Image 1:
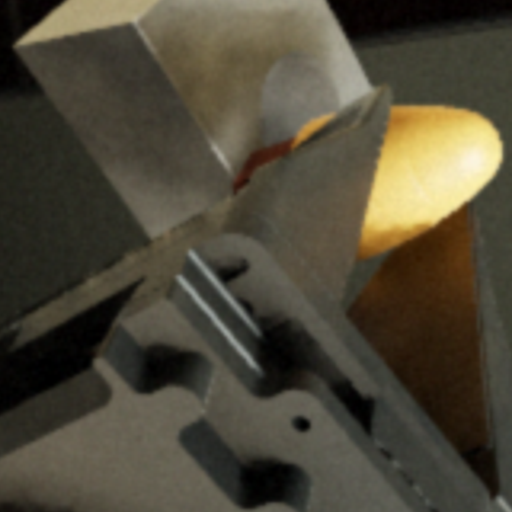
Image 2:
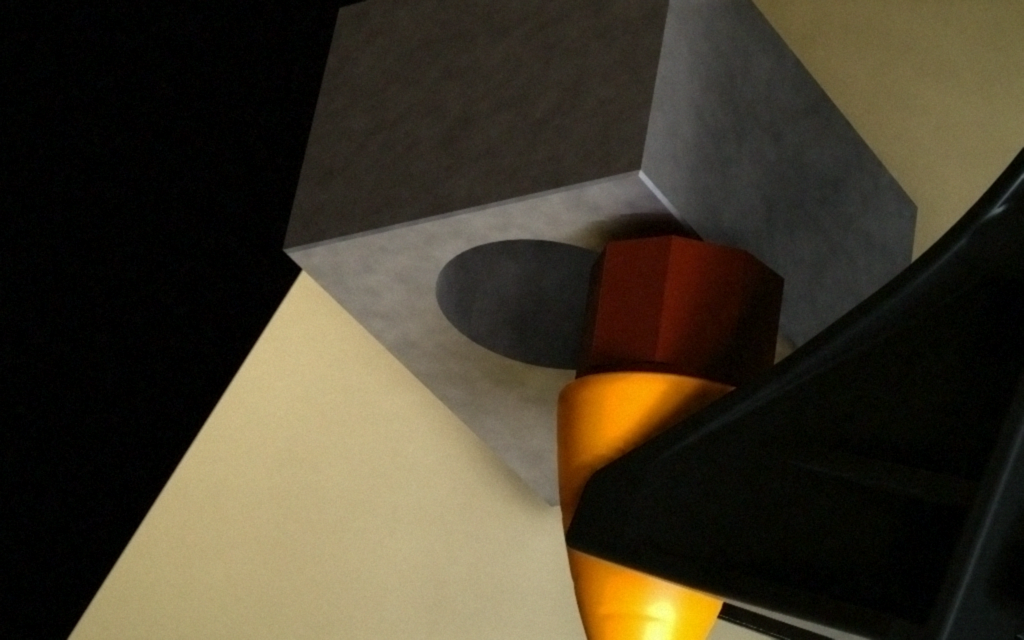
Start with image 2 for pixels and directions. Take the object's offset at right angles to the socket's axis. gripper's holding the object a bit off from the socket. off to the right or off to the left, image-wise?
to the right
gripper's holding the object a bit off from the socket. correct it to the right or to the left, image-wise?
to the left
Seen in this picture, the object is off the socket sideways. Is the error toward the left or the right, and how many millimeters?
Toward the right, 21.3 mm
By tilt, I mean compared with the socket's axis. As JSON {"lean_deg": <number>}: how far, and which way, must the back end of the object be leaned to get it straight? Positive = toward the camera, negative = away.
{"lean_deg": 13.7}
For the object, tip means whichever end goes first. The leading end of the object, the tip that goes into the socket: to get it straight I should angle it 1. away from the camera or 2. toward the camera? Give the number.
1
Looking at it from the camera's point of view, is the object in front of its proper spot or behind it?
front
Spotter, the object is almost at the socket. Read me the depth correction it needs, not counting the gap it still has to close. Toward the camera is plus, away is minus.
-22.8 mm
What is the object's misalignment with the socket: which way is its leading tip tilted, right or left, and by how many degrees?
Left, 2.2 degrees
